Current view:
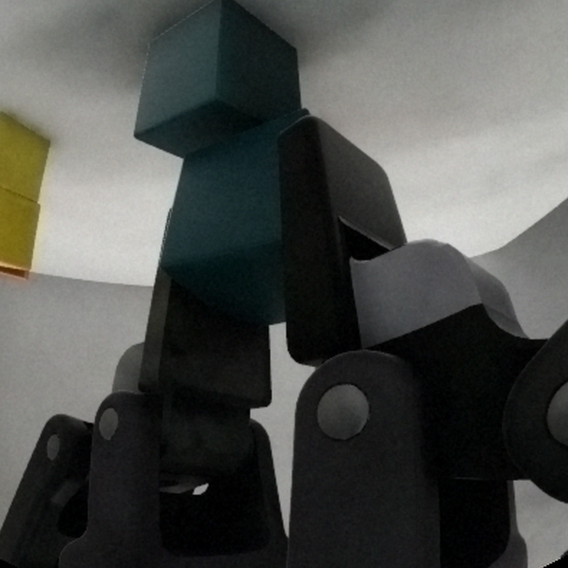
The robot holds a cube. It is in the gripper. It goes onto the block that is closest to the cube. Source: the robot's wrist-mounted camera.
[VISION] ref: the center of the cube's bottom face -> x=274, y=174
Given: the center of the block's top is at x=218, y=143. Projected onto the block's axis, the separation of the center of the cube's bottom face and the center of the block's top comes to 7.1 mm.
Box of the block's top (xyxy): [130, 97, 307, 174]
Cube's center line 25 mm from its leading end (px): x=274, y=289
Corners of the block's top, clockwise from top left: x=130, y=138, x=218, y=97, x=307, y=145, x=218, y=174
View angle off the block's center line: 65°
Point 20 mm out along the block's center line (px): x=215, y=240
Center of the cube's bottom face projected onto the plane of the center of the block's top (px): x=273, y=141
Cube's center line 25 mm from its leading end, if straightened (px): x=280, y=303
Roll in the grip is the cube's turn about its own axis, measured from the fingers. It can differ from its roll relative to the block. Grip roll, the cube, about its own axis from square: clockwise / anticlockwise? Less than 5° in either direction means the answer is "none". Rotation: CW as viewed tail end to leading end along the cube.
Clockwise
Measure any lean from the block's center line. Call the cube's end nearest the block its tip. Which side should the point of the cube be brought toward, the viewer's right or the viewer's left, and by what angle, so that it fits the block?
The viewer's left, 3°
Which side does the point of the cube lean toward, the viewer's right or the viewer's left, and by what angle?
The viewer's right, 3°
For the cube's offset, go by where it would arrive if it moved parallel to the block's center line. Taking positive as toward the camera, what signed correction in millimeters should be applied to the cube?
-1 mm
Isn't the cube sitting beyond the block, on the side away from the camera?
No
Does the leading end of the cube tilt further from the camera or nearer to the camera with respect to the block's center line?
Further
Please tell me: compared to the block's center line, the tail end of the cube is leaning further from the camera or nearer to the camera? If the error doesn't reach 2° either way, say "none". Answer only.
Nearer
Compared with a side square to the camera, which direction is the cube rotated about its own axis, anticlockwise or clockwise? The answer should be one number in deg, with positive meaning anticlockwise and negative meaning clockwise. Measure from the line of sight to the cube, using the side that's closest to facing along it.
28
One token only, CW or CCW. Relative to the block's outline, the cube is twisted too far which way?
CW
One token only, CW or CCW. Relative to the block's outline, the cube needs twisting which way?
CCW
